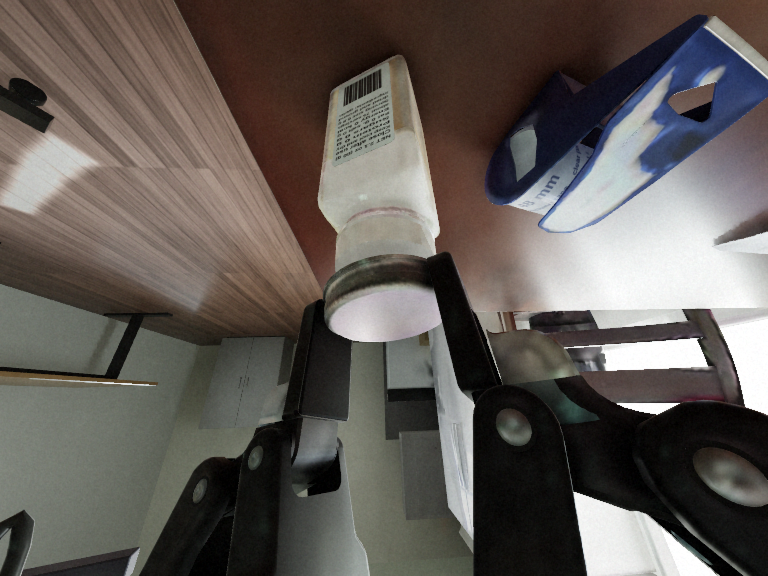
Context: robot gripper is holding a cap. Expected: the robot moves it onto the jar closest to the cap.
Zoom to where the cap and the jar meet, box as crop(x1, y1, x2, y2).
crop(280, 160, 510, 390)
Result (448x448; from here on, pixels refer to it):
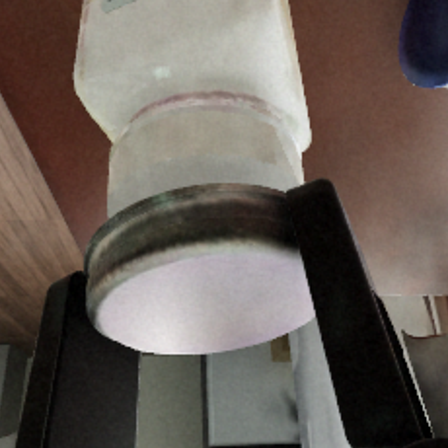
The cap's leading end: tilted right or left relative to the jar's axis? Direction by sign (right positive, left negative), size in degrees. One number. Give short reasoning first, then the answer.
Leading end at (206, 260)
10 mm back along its center line: (212, 309)
If it were straight, that would be at (208, 311)
The difference has a component of 4.3 px right
At about 5.68 px/mm, that's 4.3 / 5.68 = 0.8 mm
Its back end leans asin(0.8 / 10) = 5° that way, so its leading end points left
Answer: -5
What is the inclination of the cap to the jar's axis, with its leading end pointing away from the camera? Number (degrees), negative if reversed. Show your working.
If it were straight, the cap would be seen about 66° from end-on
It's seen about 60° from end-on
Its back end leans 66 - 60 = 6° closer to the camera, so its leading end points farther from the camera
Answer: 6
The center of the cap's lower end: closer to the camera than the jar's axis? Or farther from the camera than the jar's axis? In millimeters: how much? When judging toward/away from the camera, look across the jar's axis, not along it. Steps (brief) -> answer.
Leading end at (206, 260), jar at (206, 214)
Gap along the axis ≈ 9.9 mm
Pushed straight on, it lands at (204, 214)
Its miss has a component of 0.7 px closer to the camera
Scale that way ≈ 2.54 px/mm
Offset = 0.7 / 2.54 = 0.3 mm
Answer: Closer, 0.3 mm
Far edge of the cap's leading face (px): (209, 309)
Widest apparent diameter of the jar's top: 198 px
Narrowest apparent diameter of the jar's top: 101 px
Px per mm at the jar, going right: 5.1
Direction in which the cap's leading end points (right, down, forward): [-0.10, -0.84, 0.53]
